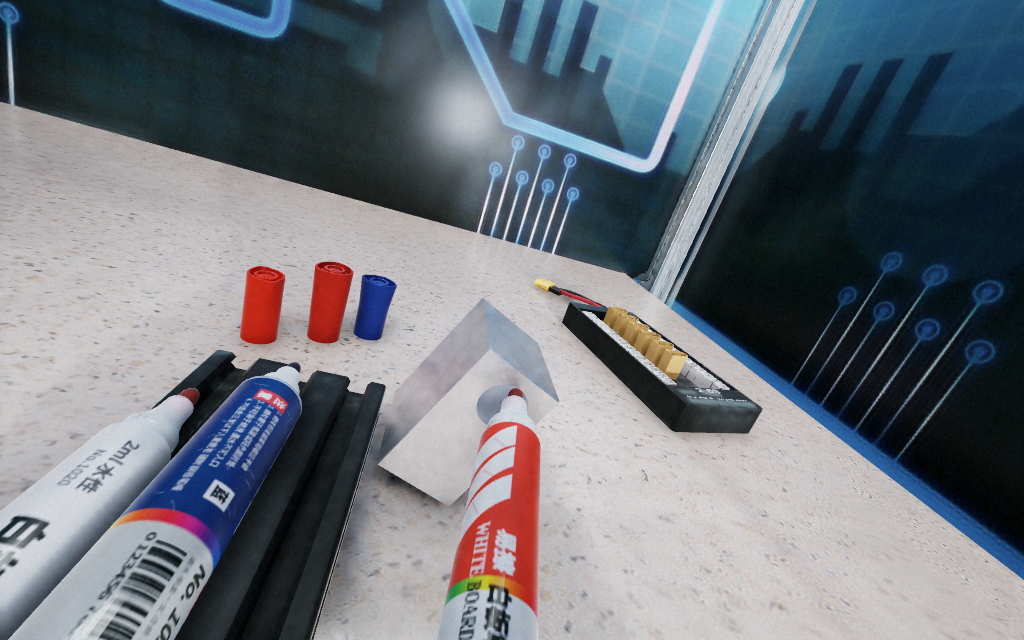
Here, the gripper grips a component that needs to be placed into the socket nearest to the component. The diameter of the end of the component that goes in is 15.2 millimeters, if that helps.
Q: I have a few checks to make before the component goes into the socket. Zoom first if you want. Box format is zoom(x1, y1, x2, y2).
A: zoom(380, 280, 640, 540)
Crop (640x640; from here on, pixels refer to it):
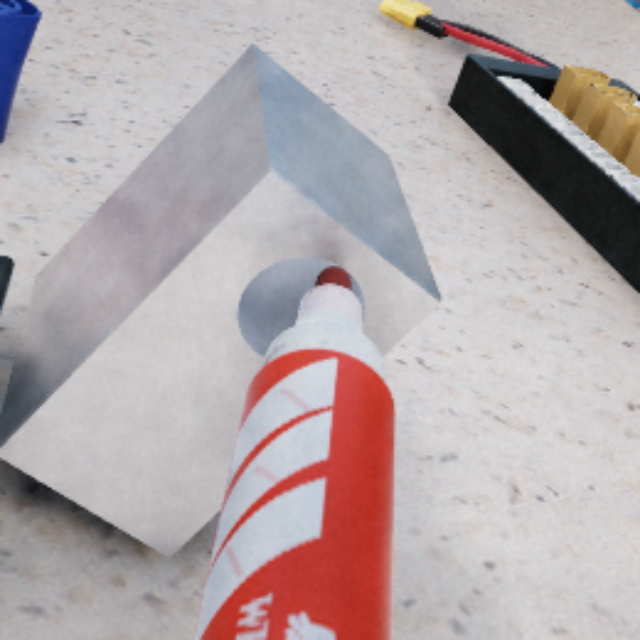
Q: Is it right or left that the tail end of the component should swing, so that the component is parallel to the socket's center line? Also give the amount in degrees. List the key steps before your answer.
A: Leading end at x=335, y=272
50 mm back along its center line: x=298, y=598
If it were straight, that would be at x=406, y=599
The difference has a component of 105.8 px left
At about 12.36 px/mm, that's 105.8 / 12.36 = 8.6 mm
Its tail end leans asin(8.6 / 50) = 10° that way, so its leading end points right
Answer: Right, 10°
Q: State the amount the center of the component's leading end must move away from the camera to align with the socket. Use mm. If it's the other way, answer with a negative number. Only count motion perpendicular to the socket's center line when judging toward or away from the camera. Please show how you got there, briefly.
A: Leading end at x=335, y=272, socket at x=301, y=312
Gap along the axis ≈ 1.4 mm
Pushed straight in, it lands at x=334, y=266
Its miss has a component of 39.8 px toward the camera
Scale that way ≈ 6.8 px/mm
Offset = 39.8 / 6.8 = 5.9 mm
Answer: +5.9
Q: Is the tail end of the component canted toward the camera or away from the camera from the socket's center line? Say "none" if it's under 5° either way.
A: none
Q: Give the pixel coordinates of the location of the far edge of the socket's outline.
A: x=311, y=364
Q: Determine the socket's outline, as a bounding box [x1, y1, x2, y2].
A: [237, 257, 365, 365]
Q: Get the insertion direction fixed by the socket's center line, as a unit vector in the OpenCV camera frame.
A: [-0.11, -0.39, 0.92]
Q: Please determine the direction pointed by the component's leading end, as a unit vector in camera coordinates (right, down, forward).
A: [0.07, -0.38, 0.92]
